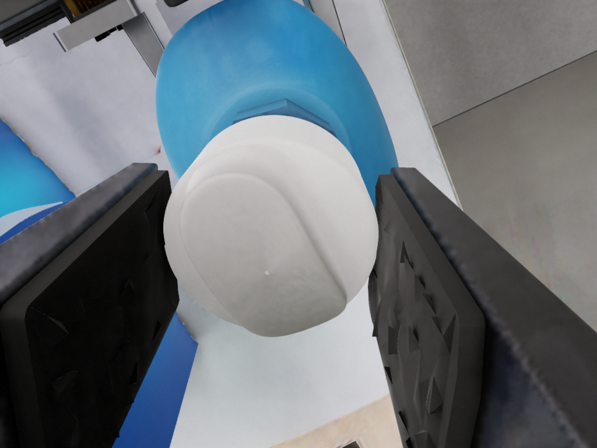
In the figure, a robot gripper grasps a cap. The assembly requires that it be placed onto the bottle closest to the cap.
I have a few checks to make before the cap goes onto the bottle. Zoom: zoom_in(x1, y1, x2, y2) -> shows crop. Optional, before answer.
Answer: zoom_in(130, 30, 440, 340)
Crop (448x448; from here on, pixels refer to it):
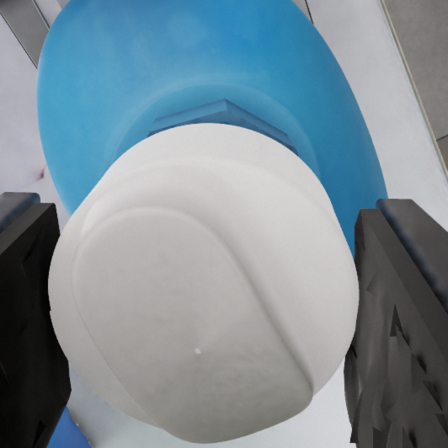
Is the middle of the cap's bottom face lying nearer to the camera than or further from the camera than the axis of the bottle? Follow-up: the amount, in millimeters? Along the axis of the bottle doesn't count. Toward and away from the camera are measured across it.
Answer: further, 2.7 mm
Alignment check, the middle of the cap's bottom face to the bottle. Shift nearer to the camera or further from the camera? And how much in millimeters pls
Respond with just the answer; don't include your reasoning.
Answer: nearer, 2.7 mm
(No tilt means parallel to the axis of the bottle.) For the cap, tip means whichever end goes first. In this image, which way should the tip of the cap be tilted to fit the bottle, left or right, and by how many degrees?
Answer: Left, 3.3 degrees
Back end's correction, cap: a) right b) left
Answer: a
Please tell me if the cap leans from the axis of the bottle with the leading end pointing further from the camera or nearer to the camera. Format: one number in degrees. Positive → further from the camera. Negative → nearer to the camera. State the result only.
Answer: -3.9
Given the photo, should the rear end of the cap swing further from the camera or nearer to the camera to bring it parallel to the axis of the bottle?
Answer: nearer
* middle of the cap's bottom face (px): (211, 250)
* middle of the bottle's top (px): (215, 212)
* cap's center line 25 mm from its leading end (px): (196, 354)
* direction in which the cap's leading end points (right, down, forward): [0.01, -0.42, 0.91]
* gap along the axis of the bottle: 7.8 mm
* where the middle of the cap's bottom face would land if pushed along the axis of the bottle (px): (211, 232)
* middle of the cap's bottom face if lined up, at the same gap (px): (215, 229)
